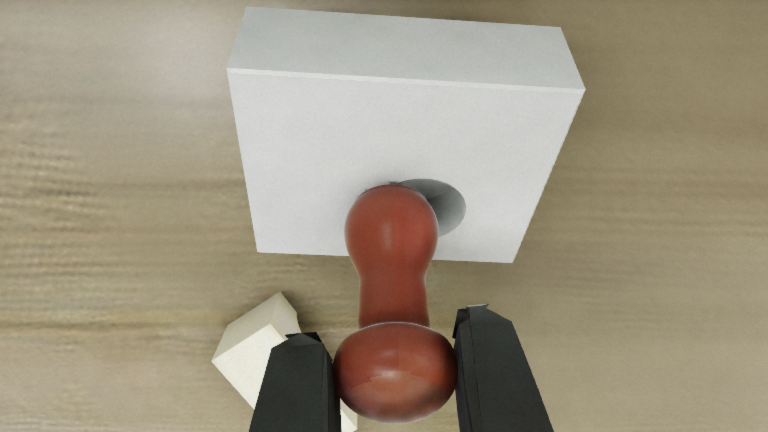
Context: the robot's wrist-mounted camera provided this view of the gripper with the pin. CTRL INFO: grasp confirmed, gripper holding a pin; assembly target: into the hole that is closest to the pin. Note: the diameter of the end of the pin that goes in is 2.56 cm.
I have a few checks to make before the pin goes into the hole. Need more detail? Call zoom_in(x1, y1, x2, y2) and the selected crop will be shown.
zoom_in(200, 52, 580, 432)
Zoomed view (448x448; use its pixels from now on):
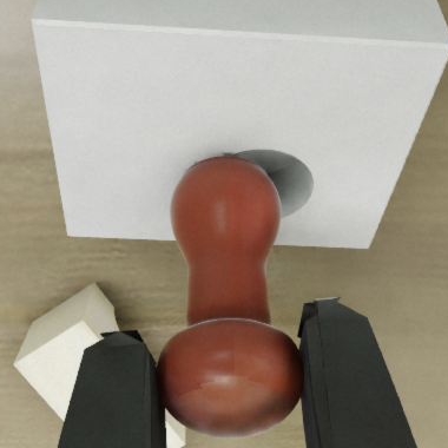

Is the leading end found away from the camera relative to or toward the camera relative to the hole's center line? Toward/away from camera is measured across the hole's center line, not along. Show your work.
Leading end at (224, 186), hole at (258, 188)
Gap along the axis ≈ 1.4 mm
Pushed straight in, it lands at (224, 181)
Its miss has a component of 7.7 px toward the camera
Scale that way ≈ 2.77 px/mm
Offset = 7.7 / 2.77 = 2.8 mm
Answer: toward

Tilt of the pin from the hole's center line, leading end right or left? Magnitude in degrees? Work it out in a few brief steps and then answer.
Leading end at (224, 186)
50 mm back along its center line: (230, 387)
If it were straight, that would be at (227, 385)
The difference has a component of 3.2 px right
At about 5.33 px/mm, that's 3.2 / 5.33 = 0.6 mm
Its tail end leans asin(0.6 / 50) = 1° that way, so its leading end points left
Answer: left, 1°

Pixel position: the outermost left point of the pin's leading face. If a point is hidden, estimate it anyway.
(177, 188)

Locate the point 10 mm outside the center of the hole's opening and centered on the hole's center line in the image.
(260, 220)

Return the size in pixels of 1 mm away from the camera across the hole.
2.7
